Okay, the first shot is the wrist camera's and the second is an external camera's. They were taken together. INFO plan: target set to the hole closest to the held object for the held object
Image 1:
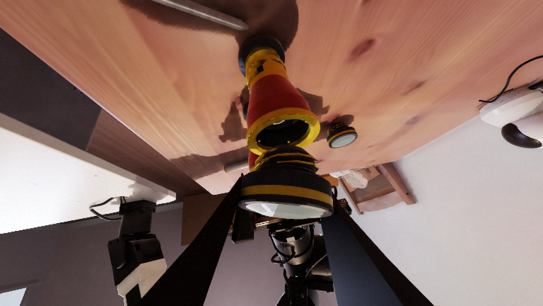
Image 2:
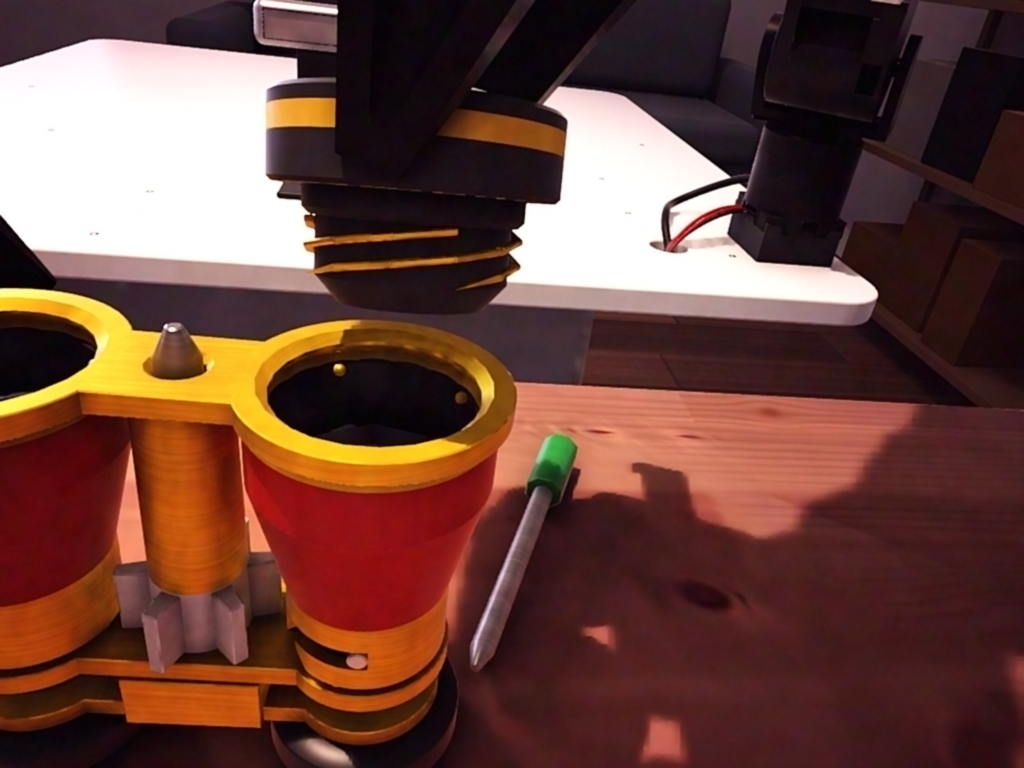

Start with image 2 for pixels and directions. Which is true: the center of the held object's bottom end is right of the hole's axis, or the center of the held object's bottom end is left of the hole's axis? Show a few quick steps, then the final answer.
Leading end at (410, 303), hole at (377, 380)
Gap along the axis ≈ 15.4 mm
Pushed straight in, it lands at (406, 375)
Its miss has a component of 29.0 px right
Scale that way ≈ 5.23 px/mm
Offset = 29.0 / 5.23 = 5.5 mm
Answer: right
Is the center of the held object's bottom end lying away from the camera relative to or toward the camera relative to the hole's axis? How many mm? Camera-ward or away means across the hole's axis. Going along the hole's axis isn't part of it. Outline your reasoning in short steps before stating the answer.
Image 2: leading end at (410, 303), hole at (377, 380)
Image 1: leading end at (286, 155), hole at (283, 139)
Let g be the gap along the axis, d the offset away from image 2's camera, and s the offset to the right in image 2
s ≈ 5.5 mm
In image 2 it looks 14.4 mm out along the axis: 0.87 g + 0.5 d - 0.01 s = 14.4
In image 1 it looks -0.8 mm across the axis (right is positive): -0.97 d + 0.23 s = -0.8
Solving: g = 15.4 mm, d = 2.1 mm
Answer: 2.1 mm away
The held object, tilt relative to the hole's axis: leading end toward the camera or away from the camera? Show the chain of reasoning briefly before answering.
If it were straight, the held object would be seen about 66° from end-on
It's seen about 83° from end-on
Its tail end leans 83 - 66 = 17° away from the camera, so its leading end points toward the camera
Answer: toward
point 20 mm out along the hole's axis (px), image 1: (290, 164)
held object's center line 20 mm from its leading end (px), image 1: (285, 184)
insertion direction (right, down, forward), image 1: [-0.20, -0.88, 0.44]
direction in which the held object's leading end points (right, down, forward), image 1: [0.10, -0.88, 0.46]
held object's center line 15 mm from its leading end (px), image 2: (414, 221)
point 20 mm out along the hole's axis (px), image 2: (380, 283)
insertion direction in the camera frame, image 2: [-0.11, 0.86, 0.49]
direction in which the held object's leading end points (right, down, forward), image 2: [-0.08, 0.97, 0.22]
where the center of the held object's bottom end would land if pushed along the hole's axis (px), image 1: (281, 135)
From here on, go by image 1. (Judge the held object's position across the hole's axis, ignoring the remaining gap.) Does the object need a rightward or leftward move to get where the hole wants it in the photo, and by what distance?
Rightward, 0.9 mm
